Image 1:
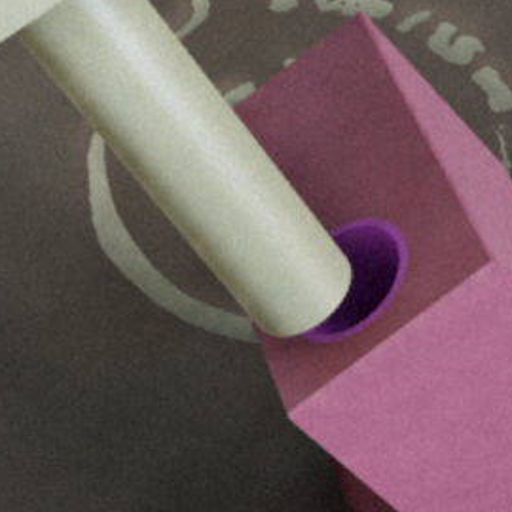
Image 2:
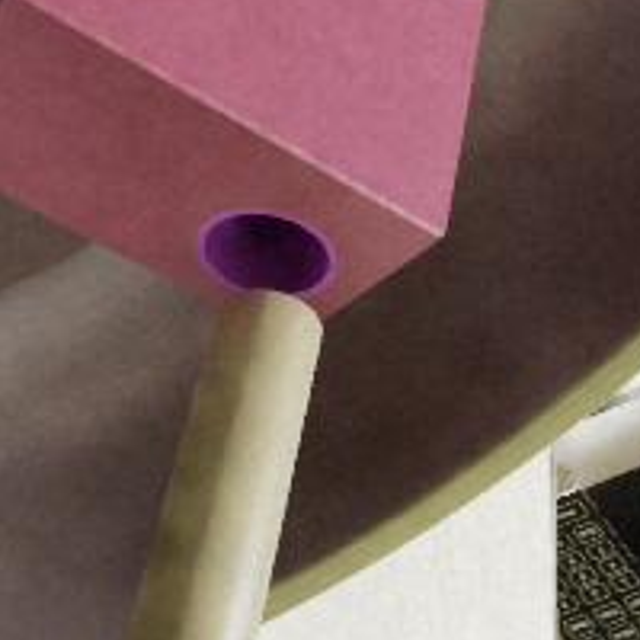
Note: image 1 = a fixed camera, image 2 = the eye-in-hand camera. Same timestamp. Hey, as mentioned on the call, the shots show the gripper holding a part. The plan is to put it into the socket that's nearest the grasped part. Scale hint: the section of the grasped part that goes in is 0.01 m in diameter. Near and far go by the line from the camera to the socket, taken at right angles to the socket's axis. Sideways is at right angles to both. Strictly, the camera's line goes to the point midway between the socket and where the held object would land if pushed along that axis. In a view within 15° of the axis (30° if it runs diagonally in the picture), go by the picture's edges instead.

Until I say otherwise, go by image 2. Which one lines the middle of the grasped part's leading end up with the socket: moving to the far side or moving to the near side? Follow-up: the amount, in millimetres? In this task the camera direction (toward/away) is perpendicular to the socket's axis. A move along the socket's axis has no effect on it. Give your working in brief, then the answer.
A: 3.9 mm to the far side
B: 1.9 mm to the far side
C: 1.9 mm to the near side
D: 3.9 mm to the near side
Image 2: leading end at (268, 326), socket at (265, 256)
Image 1: leading end at (302, 292), socket at (346, 279)
Let g be the gap along the axis, d the offset away from image 2's camera, and s the offset to the right in image 2
s ≈ 1.8 mm
In image 2 it looks 6.2 mm out along the axis: 0.8 g + 0.6 d - 0.01 s = 6.2
In image 1 it looks 3.5 mm across the axis (down is positive): 0.98 d - 0.17 s = 3.5
Solving: g = 4.9 mm, d = 3.9 mm
Answer: D
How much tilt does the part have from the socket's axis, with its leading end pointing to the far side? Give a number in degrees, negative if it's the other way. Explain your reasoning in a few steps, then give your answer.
Leading end at (268, 326)
30 mm back along its center line: (200, 603)
If it were straight, that would be at (197, 620)
The difference has a component of 15.0 px to the near side
At about 4.21 px/mm, that's 15.0 / 4.21 = 3.6 mm
Its rear end leans asin(3.6 / 30) = 7° that way, so its leading end points to the far side
Answer: 7
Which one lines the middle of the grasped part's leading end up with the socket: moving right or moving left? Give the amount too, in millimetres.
left, 1.8 mm
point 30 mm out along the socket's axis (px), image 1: (152, 96)
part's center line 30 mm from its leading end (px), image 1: (126, 72)
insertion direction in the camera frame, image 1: [0.49, 0.59, 0.64]
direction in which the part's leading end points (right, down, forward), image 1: [0.42, 0.68, 0.61]
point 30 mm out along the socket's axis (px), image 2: (193, 545)
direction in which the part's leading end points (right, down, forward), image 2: [0.26, -0.81, 0.52]
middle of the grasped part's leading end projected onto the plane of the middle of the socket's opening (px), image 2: (278, 284)
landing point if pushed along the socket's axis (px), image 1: (332, 319)
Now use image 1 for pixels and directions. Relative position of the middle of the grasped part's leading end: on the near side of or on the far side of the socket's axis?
near side
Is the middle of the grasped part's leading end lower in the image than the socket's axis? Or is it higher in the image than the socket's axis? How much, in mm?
lower, 3.5 mm
